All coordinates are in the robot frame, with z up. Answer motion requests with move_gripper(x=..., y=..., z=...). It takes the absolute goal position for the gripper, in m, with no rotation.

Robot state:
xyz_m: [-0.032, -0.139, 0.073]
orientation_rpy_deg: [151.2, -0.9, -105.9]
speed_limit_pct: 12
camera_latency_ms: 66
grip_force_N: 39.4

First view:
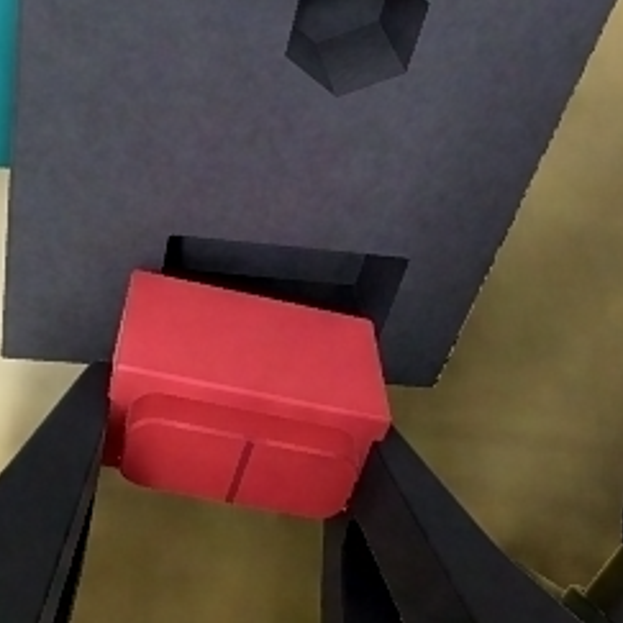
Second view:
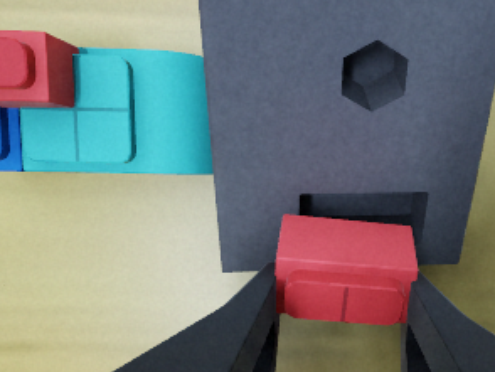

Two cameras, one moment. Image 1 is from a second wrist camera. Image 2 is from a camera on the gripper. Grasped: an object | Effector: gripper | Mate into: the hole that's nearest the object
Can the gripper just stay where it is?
move_gripper(x=-0.032, y=-0.139, z=0.073)
